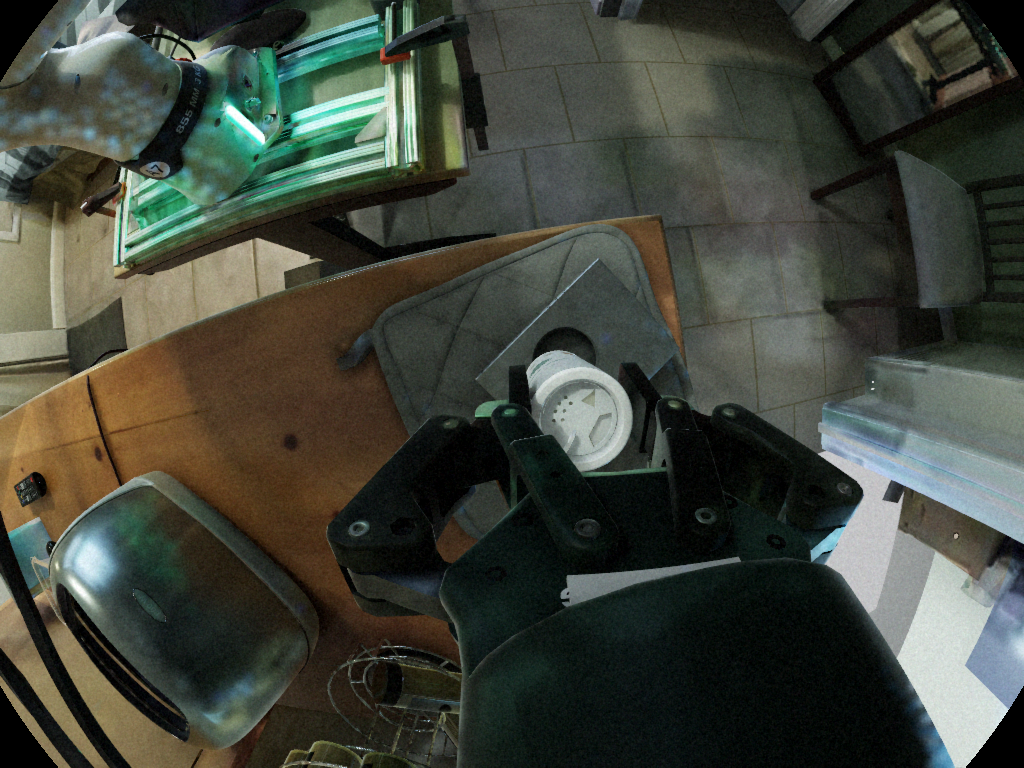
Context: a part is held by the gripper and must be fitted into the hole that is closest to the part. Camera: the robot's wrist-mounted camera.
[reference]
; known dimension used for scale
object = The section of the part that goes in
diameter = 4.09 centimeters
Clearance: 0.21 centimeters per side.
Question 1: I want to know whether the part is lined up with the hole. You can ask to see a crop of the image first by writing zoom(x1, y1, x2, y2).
zoom(480, 280, 660, 460)
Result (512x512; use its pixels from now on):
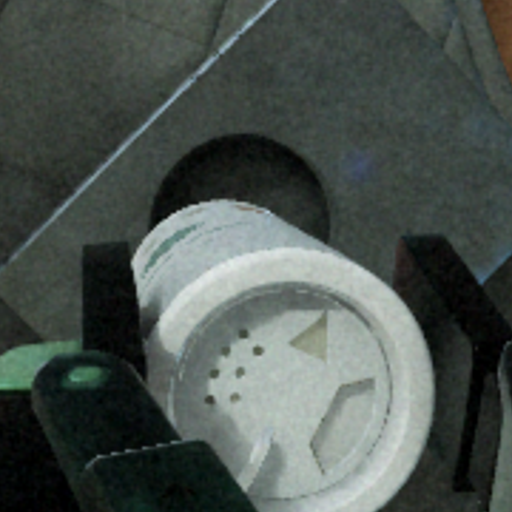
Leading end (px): (222, 298)
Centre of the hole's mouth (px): (245, 230)
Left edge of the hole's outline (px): (148, 230)
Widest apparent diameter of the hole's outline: 193 px
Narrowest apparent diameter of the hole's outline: 190 px
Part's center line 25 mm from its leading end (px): (235, 320)
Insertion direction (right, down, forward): [0.01, -0.15, 0.99]
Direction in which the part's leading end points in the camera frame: [0.01, -0.17, 0.99]
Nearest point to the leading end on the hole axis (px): (262, 244)
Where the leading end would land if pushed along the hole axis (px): (210, 279)

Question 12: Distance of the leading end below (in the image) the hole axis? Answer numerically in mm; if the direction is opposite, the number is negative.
+11.4

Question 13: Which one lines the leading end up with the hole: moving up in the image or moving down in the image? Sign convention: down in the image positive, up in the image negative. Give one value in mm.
-11.4

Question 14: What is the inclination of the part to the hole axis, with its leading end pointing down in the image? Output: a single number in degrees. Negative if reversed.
-1

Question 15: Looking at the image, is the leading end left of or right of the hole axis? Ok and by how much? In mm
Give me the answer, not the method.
8.1 mm left

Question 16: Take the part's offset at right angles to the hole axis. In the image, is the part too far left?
Yes
